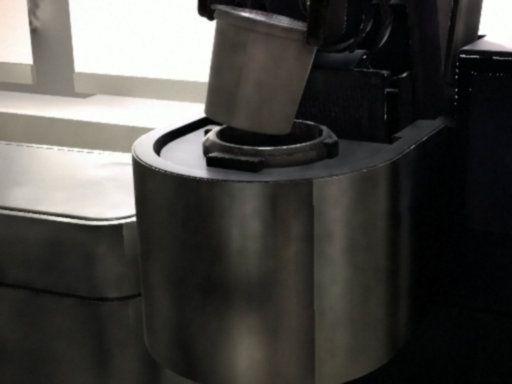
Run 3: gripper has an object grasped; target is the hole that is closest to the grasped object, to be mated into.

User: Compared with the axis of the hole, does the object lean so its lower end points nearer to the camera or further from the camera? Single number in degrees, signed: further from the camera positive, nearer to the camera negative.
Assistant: -3
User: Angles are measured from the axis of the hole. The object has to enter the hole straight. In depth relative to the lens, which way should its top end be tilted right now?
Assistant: Toward the lens
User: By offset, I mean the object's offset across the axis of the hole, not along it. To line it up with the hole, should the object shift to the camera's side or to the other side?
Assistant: the other side
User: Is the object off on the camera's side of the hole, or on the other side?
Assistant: the camera's side
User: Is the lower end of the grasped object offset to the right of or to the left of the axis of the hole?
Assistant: Left
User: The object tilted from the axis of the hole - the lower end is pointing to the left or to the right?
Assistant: Left
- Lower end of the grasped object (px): [246, 122]
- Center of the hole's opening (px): [269, 132]
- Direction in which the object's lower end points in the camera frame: [-0.22, 0.95, 0.24]
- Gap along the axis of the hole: 5.7 mm
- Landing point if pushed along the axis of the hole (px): [247, 135]
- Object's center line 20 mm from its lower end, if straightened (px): [245, 76]
